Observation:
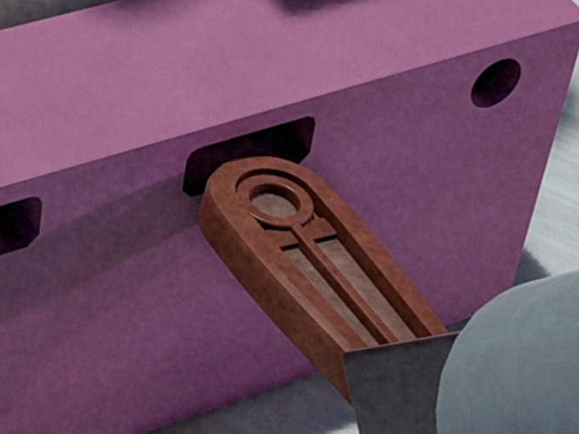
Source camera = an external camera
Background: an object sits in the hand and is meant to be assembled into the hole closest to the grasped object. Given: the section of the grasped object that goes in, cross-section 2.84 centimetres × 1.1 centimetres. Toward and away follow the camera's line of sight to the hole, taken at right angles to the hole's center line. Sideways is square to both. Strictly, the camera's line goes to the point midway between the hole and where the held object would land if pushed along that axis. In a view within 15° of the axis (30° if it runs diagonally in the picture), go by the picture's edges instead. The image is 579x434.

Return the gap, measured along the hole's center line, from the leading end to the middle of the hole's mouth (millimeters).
0.2
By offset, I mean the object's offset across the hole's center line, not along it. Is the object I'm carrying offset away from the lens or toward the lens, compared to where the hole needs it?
It's offset away from the lens.
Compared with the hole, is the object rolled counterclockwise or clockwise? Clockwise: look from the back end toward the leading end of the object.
Clockwise
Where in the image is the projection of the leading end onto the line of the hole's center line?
(250, 157)
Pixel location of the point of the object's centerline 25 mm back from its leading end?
(299, 250)
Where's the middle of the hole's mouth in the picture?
(249, 156)
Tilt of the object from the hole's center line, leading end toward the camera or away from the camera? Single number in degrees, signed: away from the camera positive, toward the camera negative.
0
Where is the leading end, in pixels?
(234, 172)
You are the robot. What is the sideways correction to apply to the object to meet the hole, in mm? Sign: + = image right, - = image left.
+4.4 mm
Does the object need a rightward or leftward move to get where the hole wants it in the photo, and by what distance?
Rightward, 4.4 mm
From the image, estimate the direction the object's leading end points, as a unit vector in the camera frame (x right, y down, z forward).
[-0.52, -0.59, 0.61]
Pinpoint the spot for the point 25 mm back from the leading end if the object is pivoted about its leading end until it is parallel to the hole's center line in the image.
(298, 251)
